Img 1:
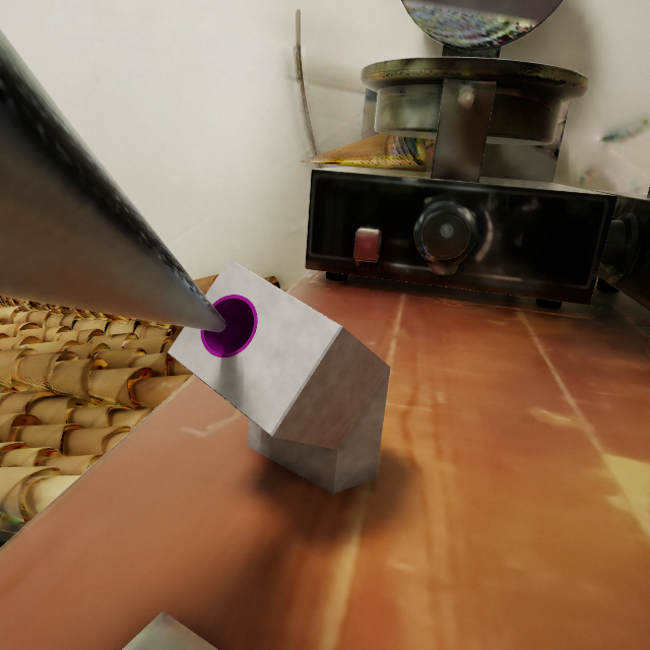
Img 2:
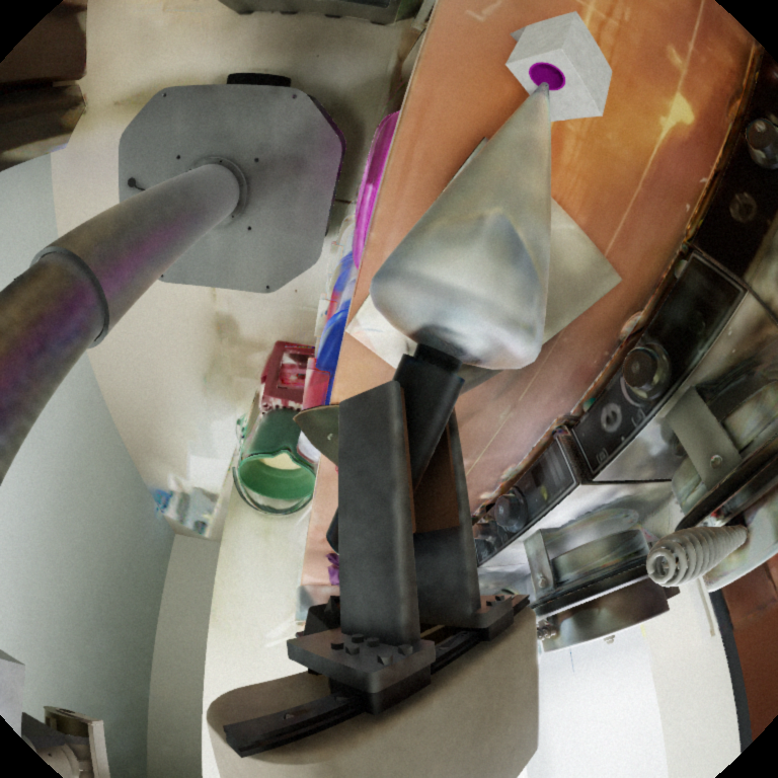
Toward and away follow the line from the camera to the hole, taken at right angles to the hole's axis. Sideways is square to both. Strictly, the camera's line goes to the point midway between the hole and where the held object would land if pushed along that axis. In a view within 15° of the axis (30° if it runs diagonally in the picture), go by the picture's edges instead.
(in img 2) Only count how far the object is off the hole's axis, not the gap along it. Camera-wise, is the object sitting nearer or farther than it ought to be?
farther

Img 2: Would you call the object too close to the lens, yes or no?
No

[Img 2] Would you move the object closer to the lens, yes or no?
Yes
